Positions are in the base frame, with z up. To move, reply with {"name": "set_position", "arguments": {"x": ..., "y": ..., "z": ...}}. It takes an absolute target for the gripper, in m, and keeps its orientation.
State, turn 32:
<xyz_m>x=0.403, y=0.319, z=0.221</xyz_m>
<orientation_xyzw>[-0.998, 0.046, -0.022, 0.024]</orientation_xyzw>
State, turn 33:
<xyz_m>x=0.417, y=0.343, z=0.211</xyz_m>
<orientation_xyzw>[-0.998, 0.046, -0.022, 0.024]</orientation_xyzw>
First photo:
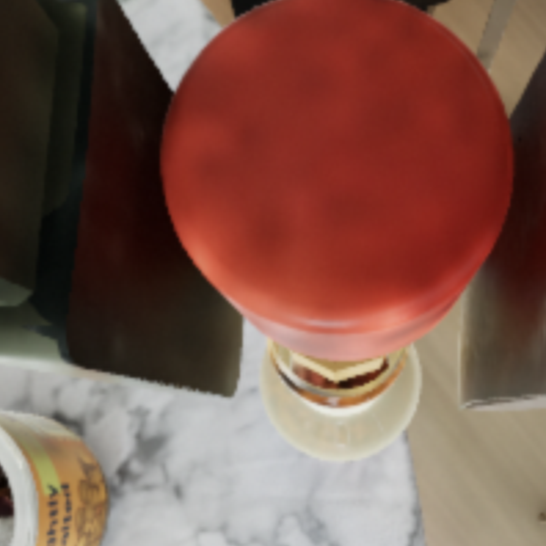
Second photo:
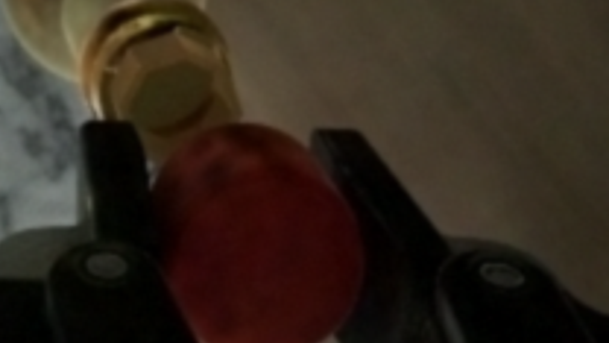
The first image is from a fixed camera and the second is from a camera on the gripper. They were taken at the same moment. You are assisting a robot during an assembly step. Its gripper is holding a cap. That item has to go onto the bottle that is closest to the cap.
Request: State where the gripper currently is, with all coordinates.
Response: x=0.417, y=0.343, z=0.211
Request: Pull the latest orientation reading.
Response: [-0.998, 0.046, -0.022, 0.024]
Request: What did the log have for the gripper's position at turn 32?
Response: x=0.403, y=0.319, z=0.221
